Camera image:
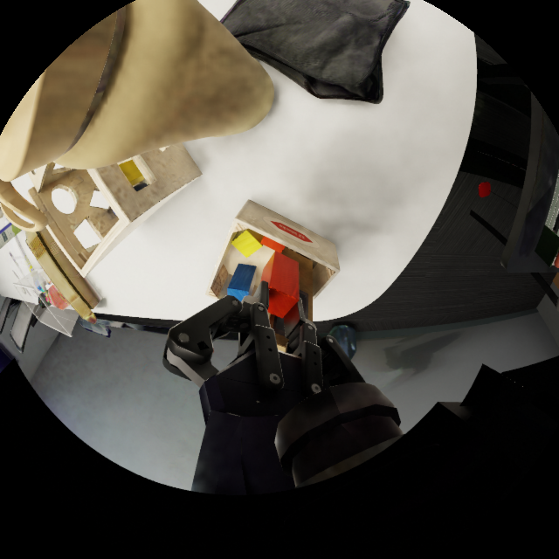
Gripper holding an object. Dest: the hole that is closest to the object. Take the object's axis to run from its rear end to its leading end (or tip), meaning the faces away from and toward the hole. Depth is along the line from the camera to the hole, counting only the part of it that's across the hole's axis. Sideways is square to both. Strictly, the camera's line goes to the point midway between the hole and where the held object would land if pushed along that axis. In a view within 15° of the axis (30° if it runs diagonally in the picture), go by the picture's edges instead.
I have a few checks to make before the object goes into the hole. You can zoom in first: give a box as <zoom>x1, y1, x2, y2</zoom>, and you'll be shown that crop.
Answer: <zoom>180, 240, 350, 410</zoom>
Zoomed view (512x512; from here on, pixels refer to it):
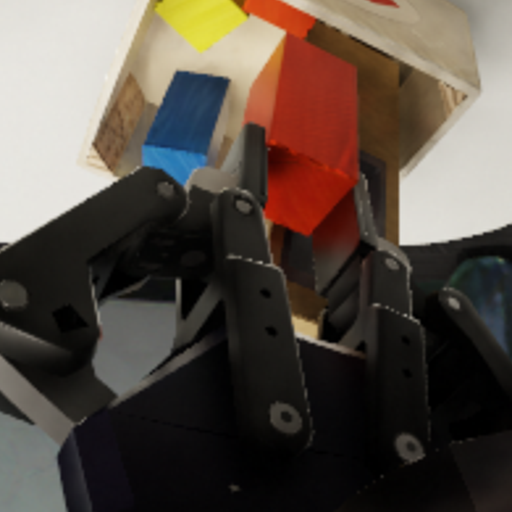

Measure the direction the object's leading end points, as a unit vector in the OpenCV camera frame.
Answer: [-0.49, 0.66, 0.57]

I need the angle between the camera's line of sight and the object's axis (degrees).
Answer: 51°

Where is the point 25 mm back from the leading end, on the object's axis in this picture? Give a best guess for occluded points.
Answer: (314, 106)

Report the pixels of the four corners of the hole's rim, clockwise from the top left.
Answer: (308, 133), (381, 168), (376, 301), (287, 265)

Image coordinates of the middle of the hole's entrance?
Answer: (340, 211)

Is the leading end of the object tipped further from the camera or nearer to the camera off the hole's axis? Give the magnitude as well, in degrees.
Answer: nearer, 3°

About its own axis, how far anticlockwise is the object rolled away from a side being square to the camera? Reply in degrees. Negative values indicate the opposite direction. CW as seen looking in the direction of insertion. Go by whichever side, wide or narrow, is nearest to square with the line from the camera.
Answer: 19

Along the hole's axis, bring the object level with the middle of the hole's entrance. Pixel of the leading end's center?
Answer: (272, 162)

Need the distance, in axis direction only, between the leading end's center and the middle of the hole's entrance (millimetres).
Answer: 2.8 mm

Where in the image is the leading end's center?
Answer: (276, 157)

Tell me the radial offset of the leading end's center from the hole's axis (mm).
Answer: 28.1 mm
